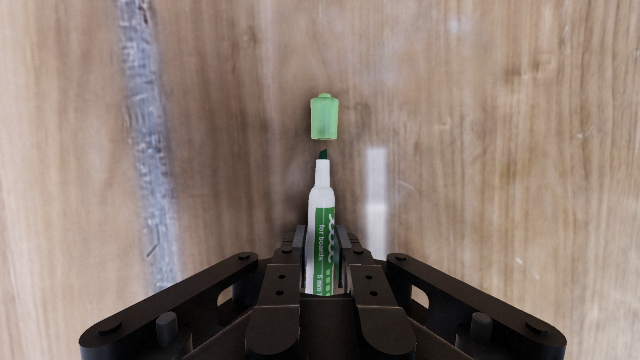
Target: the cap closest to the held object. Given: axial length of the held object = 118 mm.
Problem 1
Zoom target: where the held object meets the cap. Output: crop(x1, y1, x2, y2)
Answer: crop(280, 120, 380, 220)
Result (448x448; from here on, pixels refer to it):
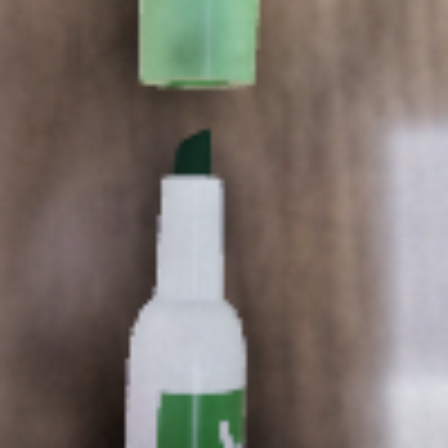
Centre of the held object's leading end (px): (199, 128)
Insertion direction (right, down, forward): [0.01, -1.00, -0.09]
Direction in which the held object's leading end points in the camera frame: [0.03, -1.00, -0.08]
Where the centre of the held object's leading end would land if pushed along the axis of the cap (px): (200, 82)
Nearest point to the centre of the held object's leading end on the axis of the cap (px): (196, 129)
